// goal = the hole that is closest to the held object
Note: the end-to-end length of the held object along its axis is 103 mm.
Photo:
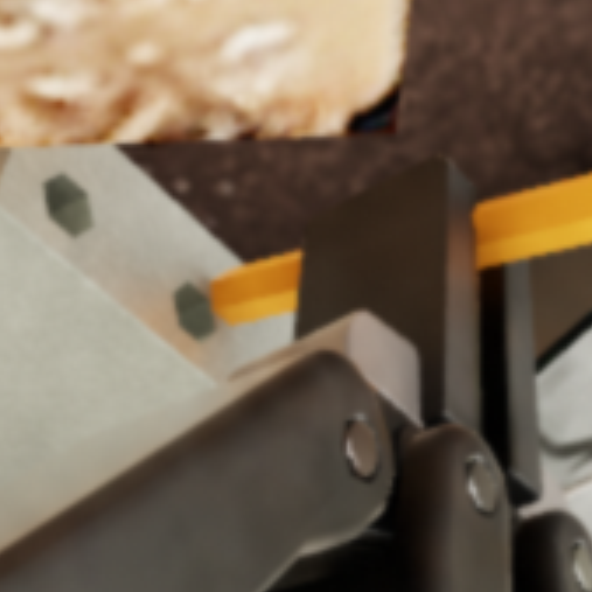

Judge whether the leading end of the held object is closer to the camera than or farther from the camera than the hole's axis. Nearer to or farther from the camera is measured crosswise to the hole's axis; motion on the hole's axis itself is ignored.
Farther
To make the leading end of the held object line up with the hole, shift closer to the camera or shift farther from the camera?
Closer
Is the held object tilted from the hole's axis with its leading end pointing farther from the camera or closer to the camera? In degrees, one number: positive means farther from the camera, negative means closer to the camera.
11
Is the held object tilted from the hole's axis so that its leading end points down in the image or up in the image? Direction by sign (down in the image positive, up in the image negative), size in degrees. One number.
-9
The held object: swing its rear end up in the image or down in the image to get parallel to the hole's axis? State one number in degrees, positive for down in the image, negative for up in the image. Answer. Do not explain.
-9
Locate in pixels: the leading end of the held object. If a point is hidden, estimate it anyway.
(229, 297)
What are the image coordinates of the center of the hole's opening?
(194, 312)
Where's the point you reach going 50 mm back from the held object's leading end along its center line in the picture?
(539, 220)
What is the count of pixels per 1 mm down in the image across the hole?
7.5
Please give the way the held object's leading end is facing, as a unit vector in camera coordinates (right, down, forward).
[-0.81, 0.27, 0.52]
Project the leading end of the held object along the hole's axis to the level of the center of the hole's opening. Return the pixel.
(217, 303)
